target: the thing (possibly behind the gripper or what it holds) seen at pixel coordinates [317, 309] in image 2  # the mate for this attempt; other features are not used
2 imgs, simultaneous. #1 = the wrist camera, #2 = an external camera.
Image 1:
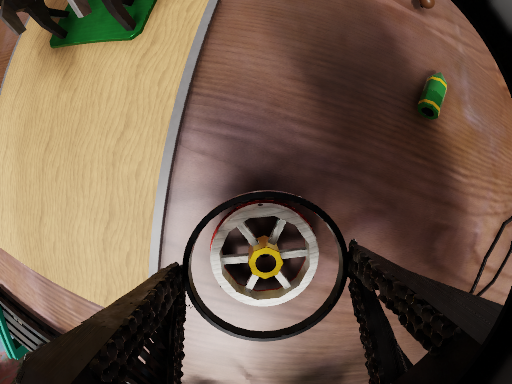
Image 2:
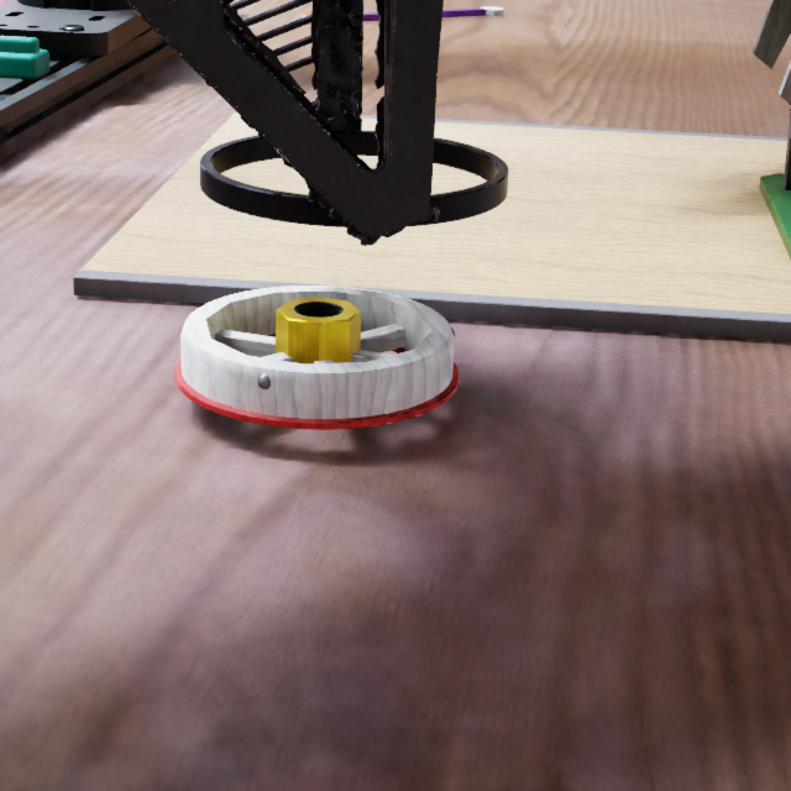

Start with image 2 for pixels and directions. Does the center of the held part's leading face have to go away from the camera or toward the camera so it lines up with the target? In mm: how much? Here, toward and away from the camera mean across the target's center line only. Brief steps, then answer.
Image 2: leading end at (354, 187), target at (317, 309)
Image 1: leading end at (266, 272), target at (266, 263)
Let g be the gap along the axis, d the offset away from image 2's camera, and s the offset to the right in image 2
s ≈ 8.0 mm
In image 2 it looks 28.9 mm out along the axis: 0.95 g + 0.32 d = 28.9
In image 1 it looks -0.4 mm across the axis (right is positive): -0.97 d + 0.23 s = -0.4
Solving: g = 29.6 mm, d = 2.3 mm
Answer: toward, 2.3 mm
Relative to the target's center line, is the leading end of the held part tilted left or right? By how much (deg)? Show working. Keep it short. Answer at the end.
Leading end at (354, 187)
10 mm back along its center line: (355, 145)
If it were straight, that would be at (355, 145)
The difference has a component of 0.1 px left
At about 4.29 px/mm, that's 0.1 / 4.29 = 0.0 mm
Its tail end leans asin(0.0 / 10) = 0° that way
Answer: 0°
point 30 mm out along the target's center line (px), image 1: (270, 288)
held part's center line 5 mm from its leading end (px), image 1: (267, 276)
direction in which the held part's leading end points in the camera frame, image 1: [-0.02, -0.08, 1.00]
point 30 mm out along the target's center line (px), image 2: (320, 187)
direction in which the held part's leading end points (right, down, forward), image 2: [-0.03, 0.93, 0.36]
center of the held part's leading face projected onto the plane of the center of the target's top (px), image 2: (351, 307)
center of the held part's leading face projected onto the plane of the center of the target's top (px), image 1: (262, 250)
